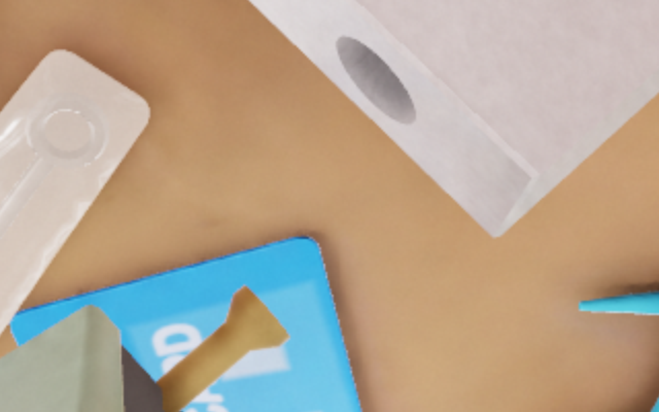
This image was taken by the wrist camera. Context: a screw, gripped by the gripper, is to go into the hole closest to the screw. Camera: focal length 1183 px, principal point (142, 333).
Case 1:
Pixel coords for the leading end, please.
(267, 311)
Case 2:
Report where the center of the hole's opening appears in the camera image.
(375, 80)
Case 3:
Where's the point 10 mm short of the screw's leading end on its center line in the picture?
(193, 374)
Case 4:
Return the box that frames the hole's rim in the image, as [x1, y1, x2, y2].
[336, 36, 416, 124]
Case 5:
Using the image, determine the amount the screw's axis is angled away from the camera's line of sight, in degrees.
86°
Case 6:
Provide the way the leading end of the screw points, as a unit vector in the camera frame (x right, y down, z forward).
[0.76, -0.65, -0.02]
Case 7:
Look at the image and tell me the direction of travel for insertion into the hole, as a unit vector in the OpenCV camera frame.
[0.74, -0.67, 0.04]
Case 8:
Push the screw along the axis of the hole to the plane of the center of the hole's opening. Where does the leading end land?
(396, 194)
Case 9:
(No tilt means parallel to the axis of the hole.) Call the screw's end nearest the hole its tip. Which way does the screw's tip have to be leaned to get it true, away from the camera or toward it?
Away
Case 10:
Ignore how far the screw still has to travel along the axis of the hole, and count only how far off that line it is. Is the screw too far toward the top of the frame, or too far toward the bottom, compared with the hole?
Too far toward the bottom
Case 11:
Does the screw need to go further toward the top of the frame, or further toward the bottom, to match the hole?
Further toward the top
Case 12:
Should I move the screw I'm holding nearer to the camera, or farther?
I should move it nearer.
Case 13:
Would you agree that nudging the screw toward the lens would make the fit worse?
No
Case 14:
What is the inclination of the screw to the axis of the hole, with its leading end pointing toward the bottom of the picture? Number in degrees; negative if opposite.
+1
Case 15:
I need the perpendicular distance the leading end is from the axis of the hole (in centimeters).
2.1 cm
